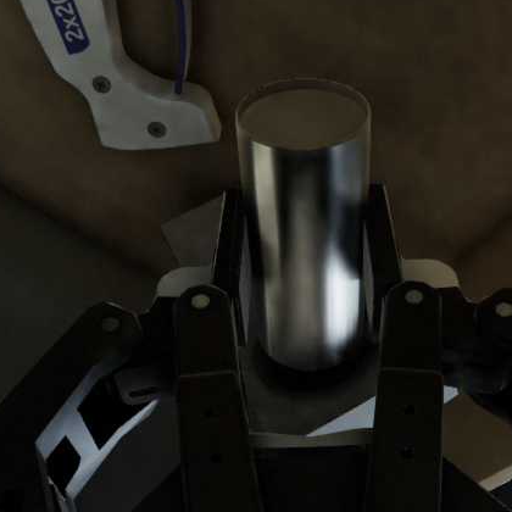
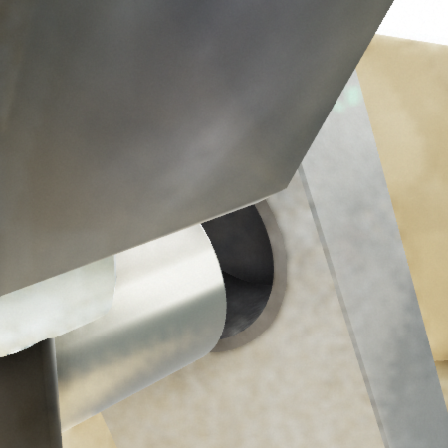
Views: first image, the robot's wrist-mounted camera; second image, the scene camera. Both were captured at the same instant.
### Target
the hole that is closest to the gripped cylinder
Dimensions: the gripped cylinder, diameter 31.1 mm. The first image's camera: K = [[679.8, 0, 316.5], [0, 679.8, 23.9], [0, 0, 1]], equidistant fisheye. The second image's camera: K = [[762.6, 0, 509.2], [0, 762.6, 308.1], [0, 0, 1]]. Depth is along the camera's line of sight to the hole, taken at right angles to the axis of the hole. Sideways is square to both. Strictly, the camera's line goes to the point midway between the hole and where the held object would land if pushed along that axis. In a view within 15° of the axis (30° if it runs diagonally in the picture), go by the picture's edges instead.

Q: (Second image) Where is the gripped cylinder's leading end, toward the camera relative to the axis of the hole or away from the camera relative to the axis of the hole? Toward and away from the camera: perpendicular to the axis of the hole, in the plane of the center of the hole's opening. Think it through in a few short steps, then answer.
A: The second image: leading end at [150, 267], hole at [172, 244]
The first image: leading end at [310, 329], hole at [314, 344]
Let g be the gap along the axis, d the offset away from the second image's camera, and s the offset downward in the second image
s ≈ 1.3 mm
In the second image it looks 4.6 mm out along the axis: 0.68 g + 0.74 d - 0.01 s = 4.6
In the first image it looks 0.9 mm across the axis (right is positive): 0.89 d - 0.45 s = 0.9
Solving: g = 5.0 mm, d = 1.7 mm
Final answer: away

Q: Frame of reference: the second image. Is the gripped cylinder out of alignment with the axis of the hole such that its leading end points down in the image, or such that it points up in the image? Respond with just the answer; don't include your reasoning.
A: down

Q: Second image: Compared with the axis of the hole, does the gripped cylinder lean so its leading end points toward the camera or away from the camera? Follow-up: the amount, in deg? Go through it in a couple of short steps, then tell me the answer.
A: If it were straight, the gripped cylinder would be seen about 45° from end-on
It's seen about 56° from end-on
Its tail end leans 56 - 45 = 11° away from the camera, so its leading end points toward the camera
Final answer: 11° toward

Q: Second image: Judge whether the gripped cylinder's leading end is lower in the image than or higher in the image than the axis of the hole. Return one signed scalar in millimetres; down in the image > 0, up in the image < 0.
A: +1.3
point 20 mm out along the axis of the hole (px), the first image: [295, 304]
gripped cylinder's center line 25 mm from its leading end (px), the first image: [308, 272]
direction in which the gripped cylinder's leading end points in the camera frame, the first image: [0.02, 0.91, 0.42]
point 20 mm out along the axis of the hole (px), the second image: [80, 298]
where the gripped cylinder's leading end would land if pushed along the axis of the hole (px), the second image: [170, 255]
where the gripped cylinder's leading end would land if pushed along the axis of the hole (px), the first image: [314, 339]

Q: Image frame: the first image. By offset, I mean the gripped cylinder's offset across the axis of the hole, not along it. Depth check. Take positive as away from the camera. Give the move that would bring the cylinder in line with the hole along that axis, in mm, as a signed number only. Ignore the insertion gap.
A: -1.9

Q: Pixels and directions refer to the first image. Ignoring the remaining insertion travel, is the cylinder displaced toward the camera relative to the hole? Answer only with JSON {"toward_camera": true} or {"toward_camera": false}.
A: {"toward_camera": false}

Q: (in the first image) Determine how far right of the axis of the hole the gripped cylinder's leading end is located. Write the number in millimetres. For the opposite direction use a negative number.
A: +0.9

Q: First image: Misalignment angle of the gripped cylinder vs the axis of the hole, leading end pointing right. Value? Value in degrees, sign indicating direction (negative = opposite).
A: -14

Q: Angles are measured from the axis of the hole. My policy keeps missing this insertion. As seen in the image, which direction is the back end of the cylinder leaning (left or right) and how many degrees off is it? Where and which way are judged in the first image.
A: Right, 14 degrees
